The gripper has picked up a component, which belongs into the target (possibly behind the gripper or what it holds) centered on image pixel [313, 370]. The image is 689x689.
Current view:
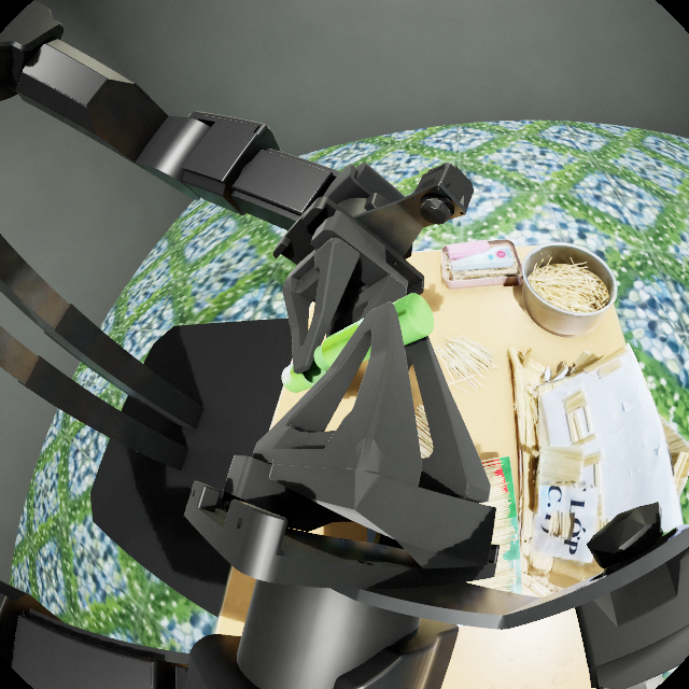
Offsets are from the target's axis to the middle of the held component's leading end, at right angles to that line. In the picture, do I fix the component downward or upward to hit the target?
Fix it downward in the picture.
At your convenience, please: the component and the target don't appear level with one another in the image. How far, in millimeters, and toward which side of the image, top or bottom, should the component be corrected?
Toward the bottom, 3.5 mm
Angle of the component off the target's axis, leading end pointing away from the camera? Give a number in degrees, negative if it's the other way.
-1
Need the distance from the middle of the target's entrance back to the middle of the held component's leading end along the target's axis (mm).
18.1 mm
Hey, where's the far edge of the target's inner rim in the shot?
(322, 365)
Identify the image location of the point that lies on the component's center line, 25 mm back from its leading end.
(353, 344)
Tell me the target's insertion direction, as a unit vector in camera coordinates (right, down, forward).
[-0.61, 0.31, 0.73]
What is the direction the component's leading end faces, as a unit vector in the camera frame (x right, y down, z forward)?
[-0.63, 0.30, 0.72]
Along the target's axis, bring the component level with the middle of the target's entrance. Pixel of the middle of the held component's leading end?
(308, 366)
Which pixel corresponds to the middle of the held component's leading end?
(324, 358)
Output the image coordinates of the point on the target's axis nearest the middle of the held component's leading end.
(330, 362)
